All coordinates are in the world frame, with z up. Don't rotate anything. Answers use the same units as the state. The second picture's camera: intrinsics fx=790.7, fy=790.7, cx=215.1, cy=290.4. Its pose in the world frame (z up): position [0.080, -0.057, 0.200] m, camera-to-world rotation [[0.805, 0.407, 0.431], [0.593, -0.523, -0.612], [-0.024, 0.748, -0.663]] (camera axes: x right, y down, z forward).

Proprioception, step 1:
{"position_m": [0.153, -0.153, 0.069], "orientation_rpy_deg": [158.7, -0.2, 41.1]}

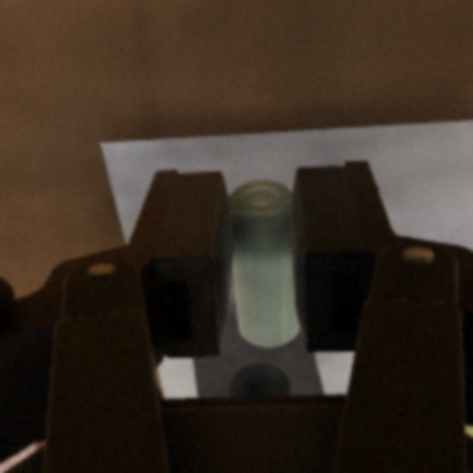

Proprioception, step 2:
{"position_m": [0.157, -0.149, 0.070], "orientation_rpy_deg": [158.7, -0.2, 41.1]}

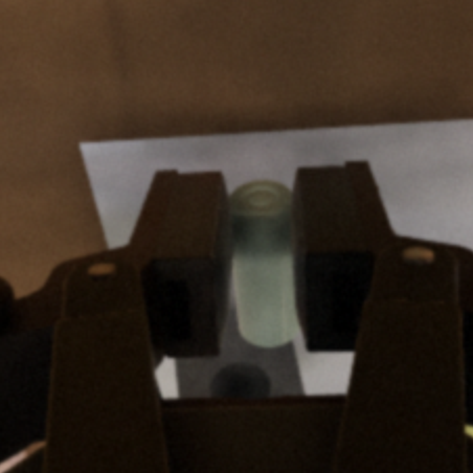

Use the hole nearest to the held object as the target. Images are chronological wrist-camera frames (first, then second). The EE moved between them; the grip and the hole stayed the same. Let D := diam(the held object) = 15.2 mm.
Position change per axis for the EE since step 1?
[0.004, 0.004, 0.001]
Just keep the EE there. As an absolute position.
[0.157, -0.149, 0.070]
